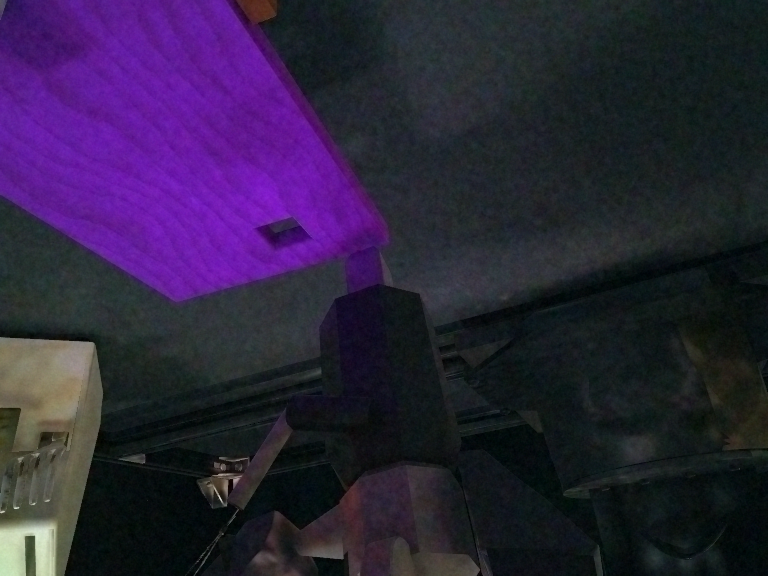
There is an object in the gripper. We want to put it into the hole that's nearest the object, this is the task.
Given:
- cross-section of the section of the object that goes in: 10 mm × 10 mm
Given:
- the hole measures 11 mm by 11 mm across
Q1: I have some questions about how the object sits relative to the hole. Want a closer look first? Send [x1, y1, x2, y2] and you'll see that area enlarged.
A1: [220, 130, 560, 470]
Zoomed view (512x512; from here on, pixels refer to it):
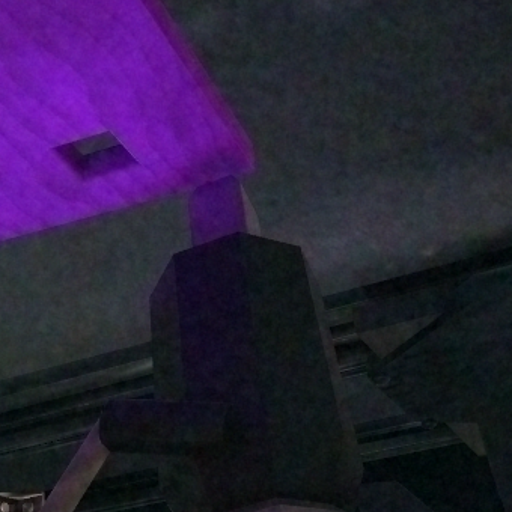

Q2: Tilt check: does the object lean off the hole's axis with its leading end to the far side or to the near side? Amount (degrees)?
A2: far side, 16°

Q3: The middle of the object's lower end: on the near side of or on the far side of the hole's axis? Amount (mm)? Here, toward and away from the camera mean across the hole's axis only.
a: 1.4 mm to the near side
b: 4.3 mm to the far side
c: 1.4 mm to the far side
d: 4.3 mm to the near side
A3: b

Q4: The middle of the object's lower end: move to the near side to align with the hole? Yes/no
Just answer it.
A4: yes

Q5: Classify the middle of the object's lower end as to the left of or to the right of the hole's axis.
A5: right

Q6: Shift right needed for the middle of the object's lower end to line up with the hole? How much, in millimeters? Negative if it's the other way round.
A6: -22.3

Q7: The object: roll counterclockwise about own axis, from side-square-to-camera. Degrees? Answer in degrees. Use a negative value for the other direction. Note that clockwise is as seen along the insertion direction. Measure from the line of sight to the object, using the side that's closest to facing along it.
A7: 15

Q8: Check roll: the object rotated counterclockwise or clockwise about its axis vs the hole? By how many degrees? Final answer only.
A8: clockwise, 1°

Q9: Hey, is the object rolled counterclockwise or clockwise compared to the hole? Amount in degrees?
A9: clockwise, 1°
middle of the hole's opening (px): (95, 158)
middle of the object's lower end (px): (220, 193)
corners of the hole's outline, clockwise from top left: (50, 150), (109, 132), (139, 165), (82, 181)
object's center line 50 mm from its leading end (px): (255, 427)
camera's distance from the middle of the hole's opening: 15.5 cm
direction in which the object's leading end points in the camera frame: [-0.12, -0.71, 0.70]
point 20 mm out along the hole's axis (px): (97, 256)
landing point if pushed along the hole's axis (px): (218, 165)
